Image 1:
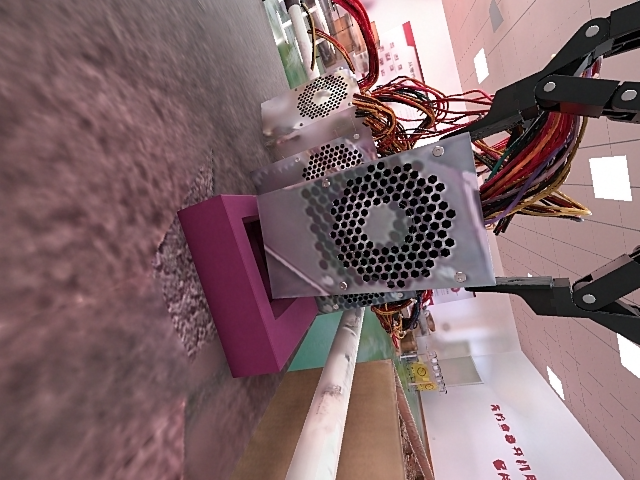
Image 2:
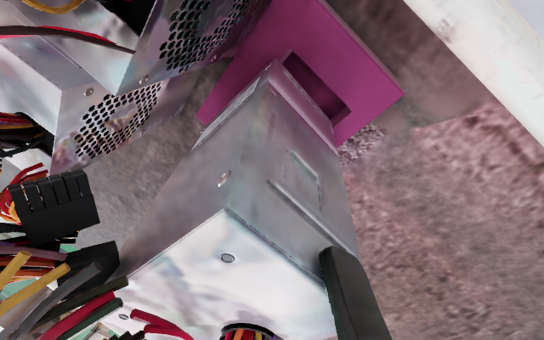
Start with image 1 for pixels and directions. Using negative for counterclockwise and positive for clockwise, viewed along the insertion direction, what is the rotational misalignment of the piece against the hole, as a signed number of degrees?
+7.5°
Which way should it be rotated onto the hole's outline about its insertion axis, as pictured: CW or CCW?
CCW
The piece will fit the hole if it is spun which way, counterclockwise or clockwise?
counterclockwise
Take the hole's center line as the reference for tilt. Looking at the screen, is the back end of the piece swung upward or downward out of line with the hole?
downward
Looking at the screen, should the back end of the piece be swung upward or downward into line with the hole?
upward
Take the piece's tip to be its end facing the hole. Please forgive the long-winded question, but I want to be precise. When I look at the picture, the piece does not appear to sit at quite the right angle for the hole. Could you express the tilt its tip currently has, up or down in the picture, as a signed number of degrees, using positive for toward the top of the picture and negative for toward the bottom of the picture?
+5.5°
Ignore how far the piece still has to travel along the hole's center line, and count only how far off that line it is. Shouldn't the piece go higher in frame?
No
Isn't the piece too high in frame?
Yes
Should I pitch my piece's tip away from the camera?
No.
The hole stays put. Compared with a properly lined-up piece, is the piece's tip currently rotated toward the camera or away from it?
The tip is rotated 11.0° away from the camera.
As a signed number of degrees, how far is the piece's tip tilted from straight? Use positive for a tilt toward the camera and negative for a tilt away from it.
-11.0°
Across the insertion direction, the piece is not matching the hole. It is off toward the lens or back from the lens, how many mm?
Back from the lens, 8 mm.
